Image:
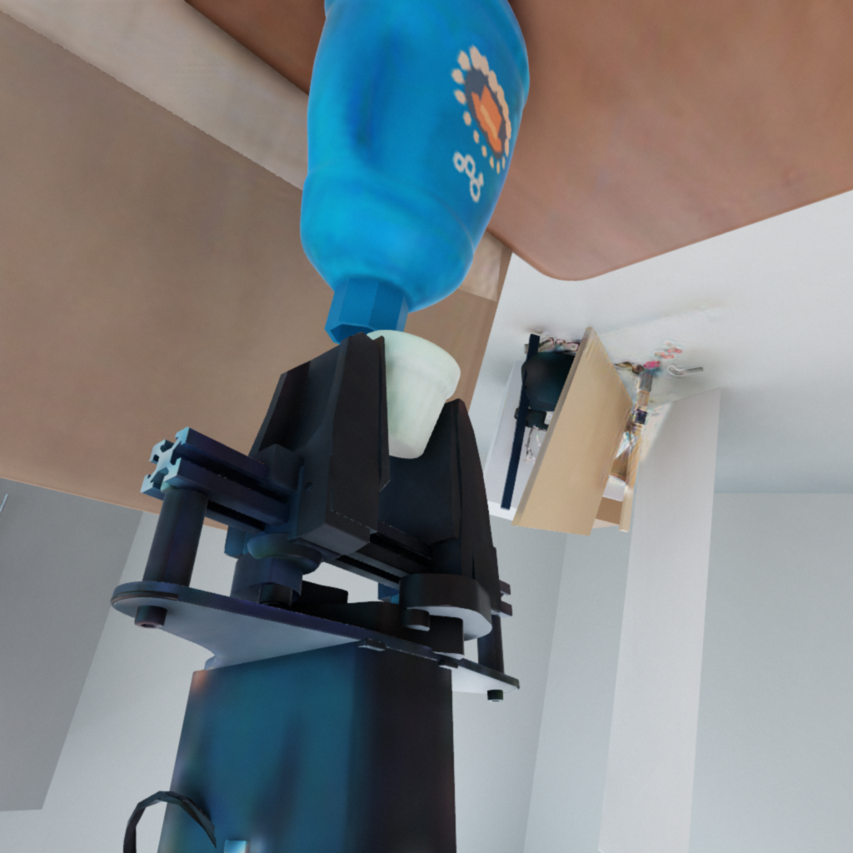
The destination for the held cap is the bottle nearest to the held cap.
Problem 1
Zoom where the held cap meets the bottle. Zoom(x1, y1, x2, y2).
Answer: zoom(290, 190, 610, 510)
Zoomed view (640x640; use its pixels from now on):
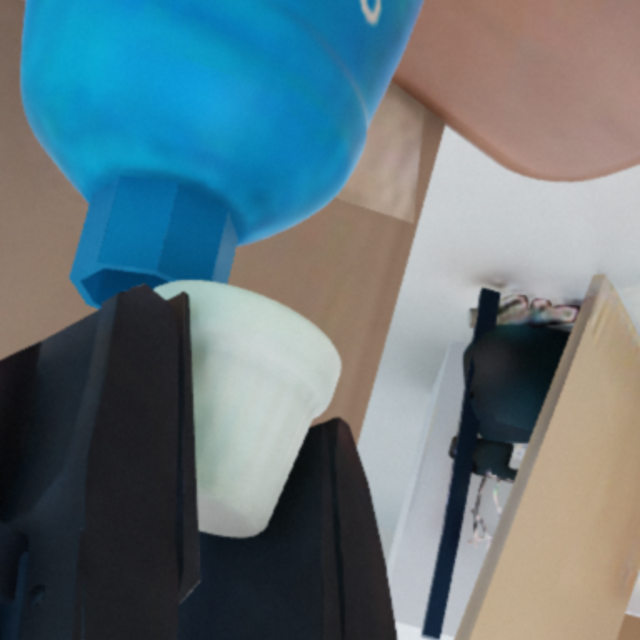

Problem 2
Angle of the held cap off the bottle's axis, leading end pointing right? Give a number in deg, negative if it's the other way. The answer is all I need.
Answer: 6

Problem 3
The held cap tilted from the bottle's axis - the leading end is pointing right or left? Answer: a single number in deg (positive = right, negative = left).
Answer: 6

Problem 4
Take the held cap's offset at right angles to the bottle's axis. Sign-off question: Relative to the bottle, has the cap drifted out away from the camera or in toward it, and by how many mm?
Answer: In toward the camera, 11.5 mm

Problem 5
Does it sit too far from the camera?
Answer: No.
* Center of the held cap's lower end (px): (244, 332)
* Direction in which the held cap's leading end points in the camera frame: [0.31, -0.90, 0.30]
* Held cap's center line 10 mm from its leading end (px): (218, 404)
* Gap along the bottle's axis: 5.7 mm
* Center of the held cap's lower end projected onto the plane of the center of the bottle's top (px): (254, 291)
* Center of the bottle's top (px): (145, 299)

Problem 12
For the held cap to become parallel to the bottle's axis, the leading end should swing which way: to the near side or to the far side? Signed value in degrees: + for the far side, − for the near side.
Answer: -1
